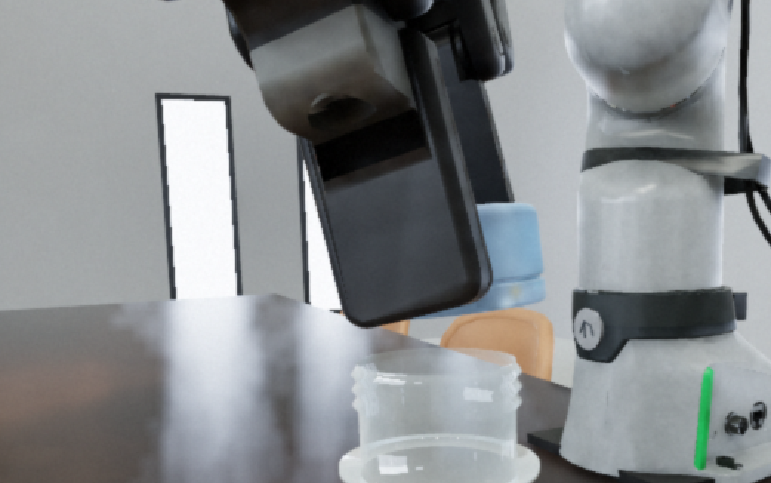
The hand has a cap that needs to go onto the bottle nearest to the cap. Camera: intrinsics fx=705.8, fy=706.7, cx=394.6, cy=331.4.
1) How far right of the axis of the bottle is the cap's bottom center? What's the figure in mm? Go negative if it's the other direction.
3.0
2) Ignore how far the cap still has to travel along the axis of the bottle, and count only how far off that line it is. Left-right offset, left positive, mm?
-3.0 mm
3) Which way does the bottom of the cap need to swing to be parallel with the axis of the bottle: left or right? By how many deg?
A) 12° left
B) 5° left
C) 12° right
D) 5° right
B
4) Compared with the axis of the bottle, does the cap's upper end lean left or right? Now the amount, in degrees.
5° left
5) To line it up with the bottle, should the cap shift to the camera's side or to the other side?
the camera's side
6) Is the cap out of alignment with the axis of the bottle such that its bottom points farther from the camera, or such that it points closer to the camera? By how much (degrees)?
2° closer
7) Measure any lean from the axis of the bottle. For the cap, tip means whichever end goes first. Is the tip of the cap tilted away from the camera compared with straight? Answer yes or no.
no
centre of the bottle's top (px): (435, 363)
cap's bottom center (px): (452, 309)
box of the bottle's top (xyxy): [352, 350, 521, 380]
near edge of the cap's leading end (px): (454, 316)
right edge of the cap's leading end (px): (545, 298)
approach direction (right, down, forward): [0.03, 0.99, 0.13]
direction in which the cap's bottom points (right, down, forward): [0.11, 0.99, 0.09]
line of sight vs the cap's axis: 86°
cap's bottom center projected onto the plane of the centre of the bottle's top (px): (454, 355)
